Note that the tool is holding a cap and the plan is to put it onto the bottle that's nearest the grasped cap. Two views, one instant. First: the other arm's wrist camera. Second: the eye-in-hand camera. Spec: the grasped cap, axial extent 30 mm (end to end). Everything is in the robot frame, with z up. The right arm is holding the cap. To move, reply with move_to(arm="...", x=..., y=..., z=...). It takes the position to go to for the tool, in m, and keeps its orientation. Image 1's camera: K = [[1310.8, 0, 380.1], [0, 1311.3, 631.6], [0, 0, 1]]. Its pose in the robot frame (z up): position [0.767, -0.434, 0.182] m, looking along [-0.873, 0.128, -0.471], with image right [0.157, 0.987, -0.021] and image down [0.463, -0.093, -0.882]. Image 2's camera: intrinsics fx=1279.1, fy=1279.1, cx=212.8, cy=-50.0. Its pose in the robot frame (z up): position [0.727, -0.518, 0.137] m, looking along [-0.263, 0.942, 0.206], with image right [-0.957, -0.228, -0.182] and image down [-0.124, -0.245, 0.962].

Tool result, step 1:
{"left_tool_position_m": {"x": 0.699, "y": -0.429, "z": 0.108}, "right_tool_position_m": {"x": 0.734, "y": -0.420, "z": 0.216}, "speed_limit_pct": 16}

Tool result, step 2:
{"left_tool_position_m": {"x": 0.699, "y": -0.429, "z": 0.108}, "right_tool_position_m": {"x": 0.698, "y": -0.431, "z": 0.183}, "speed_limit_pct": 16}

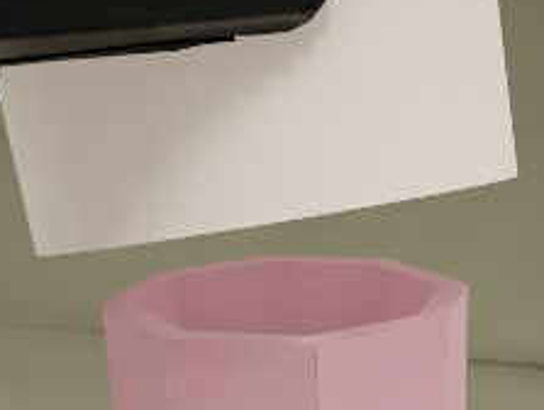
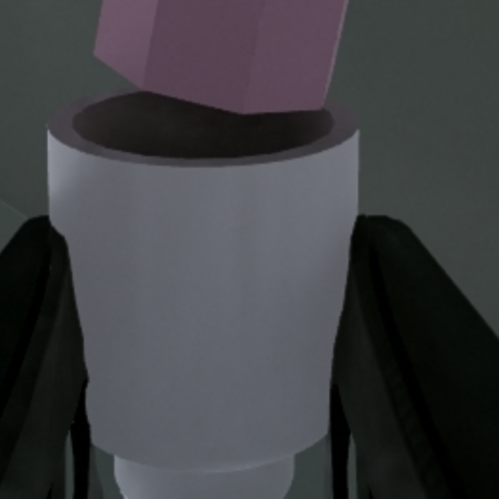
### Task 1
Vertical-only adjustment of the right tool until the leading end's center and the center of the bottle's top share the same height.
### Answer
move_to(arm="right", x=0.698, y=-0.431, z=0.179)
